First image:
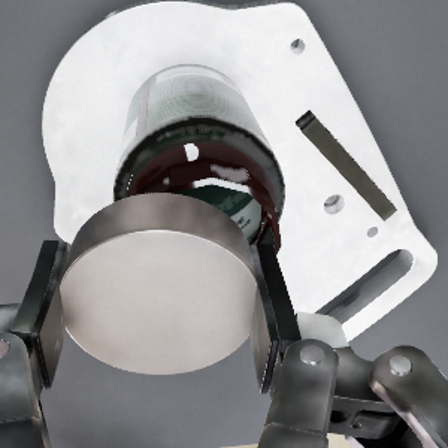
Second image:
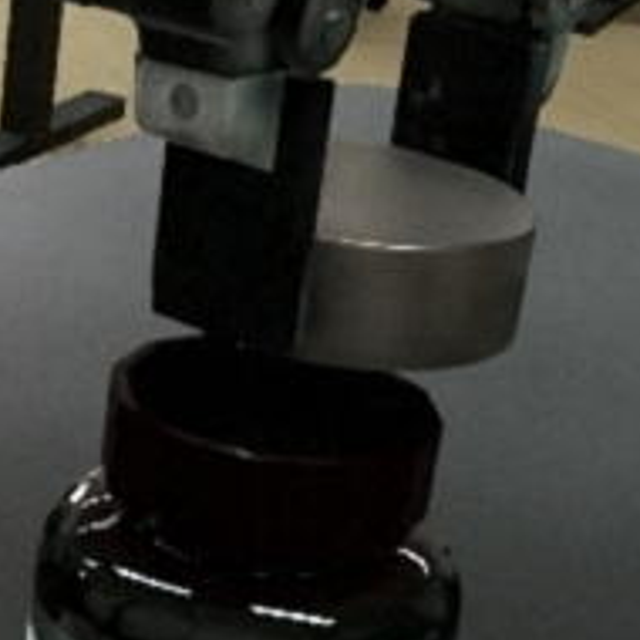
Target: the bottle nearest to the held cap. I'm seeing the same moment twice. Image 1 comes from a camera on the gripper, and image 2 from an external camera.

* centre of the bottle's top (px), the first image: [206, 246]
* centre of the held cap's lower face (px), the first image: [160, 271]
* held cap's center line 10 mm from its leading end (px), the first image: [159, 293]
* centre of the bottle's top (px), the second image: [277, 394]
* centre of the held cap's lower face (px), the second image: [333, 302]
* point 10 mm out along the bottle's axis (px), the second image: [287, 329]
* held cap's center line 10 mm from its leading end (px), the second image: [343, 238]
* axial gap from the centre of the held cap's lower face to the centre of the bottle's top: 0.0105 m
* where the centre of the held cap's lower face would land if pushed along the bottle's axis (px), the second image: [322, 368]
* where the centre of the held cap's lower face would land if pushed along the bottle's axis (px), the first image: [160, 251]
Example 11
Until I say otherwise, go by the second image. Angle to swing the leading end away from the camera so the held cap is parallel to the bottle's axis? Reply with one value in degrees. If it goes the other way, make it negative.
1
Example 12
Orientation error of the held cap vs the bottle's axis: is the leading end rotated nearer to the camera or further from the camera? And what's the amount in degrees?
nearer, 1°
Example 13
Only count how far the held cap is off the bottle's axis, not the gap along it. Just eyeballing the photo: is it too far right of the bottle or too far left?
It's too far right.
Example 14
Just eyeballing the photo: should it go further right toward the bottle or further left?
It should go further left.
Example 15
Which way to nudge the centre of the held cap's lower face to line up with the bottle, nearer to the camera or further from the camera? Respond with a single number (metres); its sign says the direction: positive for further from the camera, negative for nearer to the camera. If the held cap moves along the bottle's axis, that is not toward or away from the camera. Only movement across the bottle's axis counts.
-0.0132
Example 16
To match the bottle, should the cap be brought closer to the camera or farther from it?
Closer
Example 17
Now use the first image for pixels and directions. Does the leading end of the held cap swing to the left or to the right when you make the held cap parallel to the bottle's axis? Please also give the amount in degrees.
0°
